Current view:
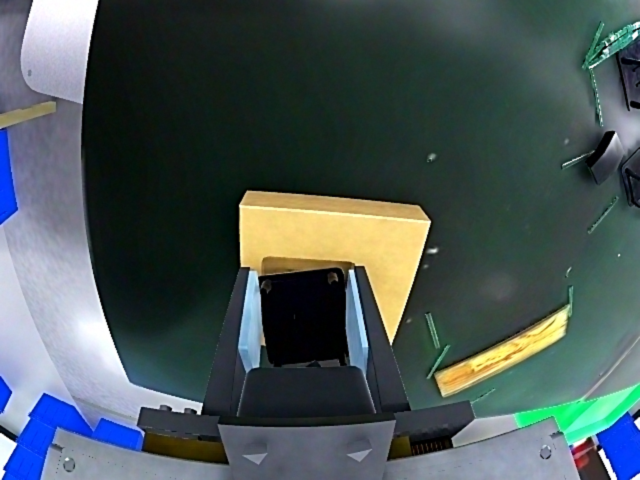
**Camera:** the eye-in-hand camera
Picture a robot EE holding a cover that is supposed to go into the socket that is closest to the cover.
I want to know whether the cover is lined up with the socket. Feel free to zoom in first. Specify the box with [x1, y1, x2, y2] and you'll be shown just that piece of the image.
[220, 190, 410, 380]
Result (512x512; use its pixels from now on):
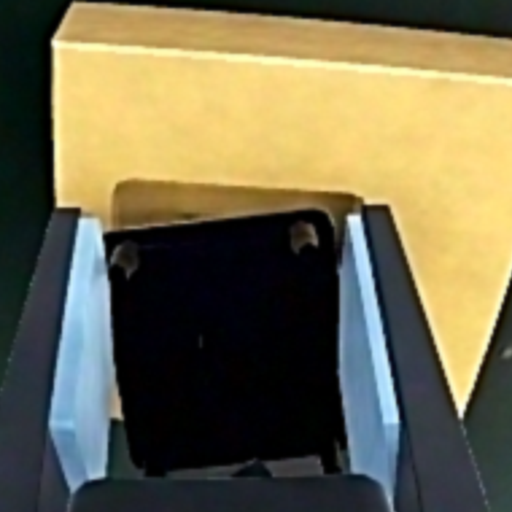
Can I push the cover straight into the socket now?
Not yet. Swing the cover's back end 25 deg away from the camera, pivoting on its leading end. Twist it 11 deg clockwise, as seen from its back end. Move the cover 0.18 cm towards the camera. Then guide it straight in.
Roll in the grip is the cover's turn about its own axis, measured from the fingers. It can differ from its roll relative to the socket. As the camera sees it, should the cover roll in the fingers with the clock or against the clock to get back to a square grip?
with the clock
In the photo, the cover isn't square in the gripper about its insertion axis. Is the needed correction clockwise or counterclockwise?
Clockwise
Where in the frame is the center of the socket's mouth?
(230, 295)
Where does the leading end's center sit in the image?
(227, 343)
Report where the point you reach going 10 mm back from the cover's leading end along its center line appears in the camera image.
(227, 363)
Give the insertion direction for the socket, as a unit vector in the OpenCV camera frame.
[-0.03, -0.48, 0.87]
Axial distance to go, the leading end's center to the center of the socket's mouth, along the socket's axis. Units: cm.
1.06 cm
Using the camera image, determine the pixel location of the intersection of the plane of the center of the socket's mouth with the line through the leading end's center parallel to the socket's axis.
(228, 303)
